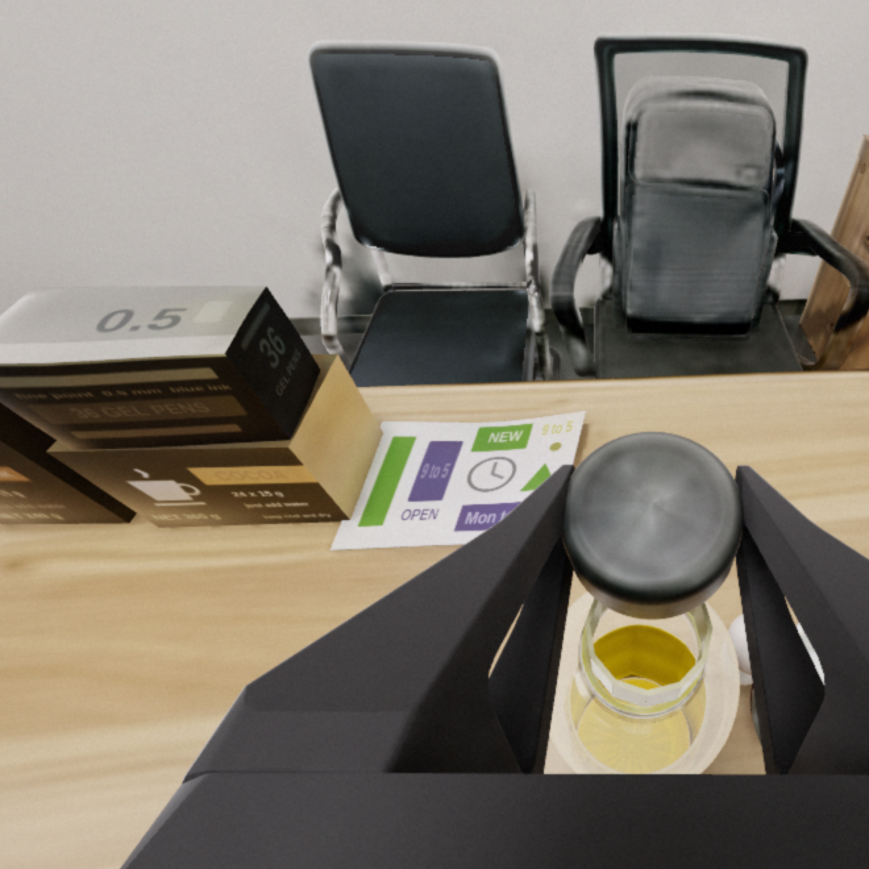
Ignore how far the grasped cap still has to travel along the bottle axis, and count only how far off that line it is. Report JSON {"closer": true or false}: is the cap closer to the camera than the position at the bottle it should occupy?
{"closer": false}

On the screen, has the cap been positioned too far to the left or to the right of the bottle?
It has been positioned too far to the left.

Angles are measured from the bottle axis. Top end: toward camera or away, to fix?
away

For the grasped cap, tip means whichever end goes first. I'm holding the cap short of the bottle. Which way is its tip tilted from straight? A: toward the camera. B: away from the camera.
B

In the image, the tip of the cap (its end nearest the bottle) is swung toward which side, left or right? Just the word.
right
